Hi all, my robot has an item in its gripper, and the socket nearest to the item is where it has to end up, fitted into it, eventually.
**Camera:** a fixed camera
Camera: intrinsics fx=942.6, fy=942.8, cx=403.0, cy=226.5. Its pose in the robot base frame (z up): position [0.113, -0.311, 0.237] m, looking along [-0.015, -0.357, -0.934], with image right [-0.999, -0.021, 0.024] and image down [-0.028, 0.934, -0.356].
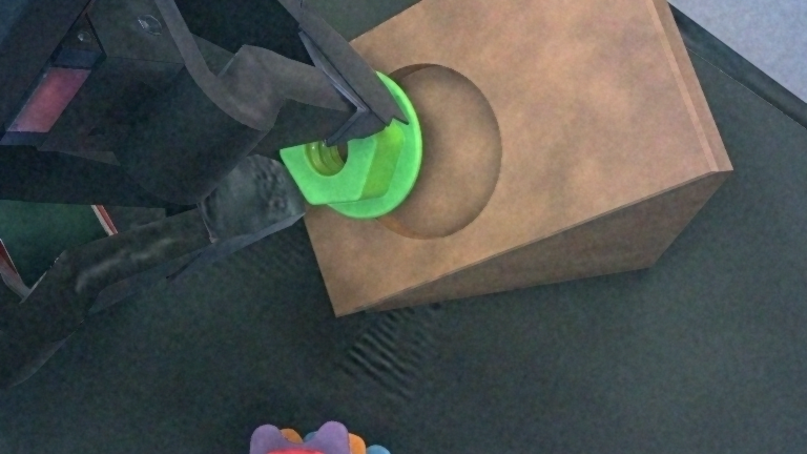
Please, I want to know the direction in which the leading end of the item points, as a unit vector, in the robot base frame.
[-0.57, -0.45, -0.69]
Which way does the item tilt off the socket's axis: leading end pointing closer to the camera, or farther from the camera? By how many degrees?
Closer, 4°
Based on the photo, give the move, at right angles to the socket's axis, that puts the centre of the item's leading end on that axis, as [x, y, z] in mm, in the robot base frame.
[-11.2, 4.5, 5.4]
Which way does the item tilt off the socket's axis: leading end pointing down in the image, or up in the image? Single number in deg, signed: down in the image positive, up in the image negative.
-5
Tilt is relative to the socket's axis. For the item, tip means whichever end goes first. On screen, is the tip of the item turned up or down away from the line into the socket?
up
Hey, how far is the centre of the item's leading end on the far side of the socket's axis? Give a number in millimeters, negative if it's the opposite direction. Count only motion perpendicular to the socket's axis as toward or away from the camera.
13.0
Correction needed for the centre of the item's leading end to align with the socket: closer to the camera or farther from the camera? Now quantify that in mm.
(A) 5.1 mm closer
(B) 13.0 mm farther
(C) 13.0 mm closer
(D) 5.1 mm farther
C
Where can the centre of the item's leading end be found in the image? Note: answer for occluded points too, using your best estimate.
(361, 143)
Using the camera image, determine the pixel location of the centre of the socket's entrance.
(421, 152)
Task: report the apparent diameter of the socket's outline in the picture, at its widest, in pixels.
176 px
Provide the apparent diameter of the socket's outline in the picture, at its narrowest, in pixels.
152 px
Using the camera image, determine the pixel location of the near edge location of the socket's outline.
(501, 152)
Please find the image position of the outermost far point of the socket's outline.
(348, 152)
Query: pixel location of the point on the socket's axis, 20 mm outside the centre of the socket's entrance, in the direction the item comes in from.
(374, 152)
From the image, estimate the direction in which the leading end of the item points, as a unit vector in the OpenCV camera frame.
[0.57, -0.16, 0.81]
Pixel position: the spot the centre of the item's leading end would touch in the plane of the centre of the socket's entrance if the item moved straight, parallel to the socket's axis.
(373, 143)
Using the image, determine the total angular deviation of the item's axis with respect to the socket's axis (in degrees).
6°
